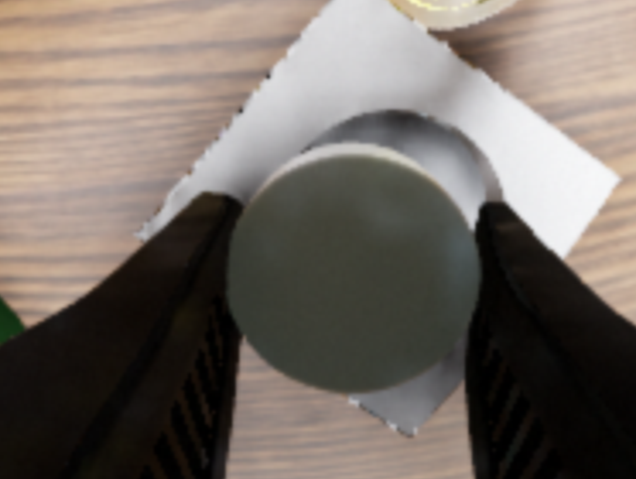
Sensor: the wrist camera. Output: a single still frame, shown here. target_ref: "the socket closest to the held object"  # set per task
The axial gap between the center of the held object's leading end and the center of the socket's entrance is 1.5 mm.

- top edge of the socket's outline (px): [392, 109]
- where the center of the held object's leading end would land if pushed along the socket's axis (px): [351, 246]
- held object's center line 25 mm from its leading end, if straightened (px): [356, 289]
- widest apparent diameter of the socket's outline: 232 px
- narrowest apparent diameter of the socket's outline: 220 px
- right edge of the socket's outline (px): [506, 219]

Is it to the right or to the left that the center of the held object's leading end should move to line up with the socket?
right
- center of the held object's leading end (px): [351, 248]

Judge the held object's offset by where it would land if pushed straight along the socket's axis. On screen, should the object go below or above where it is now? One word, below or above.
above

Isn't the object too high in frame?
No
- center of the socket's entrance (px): [392, 224]
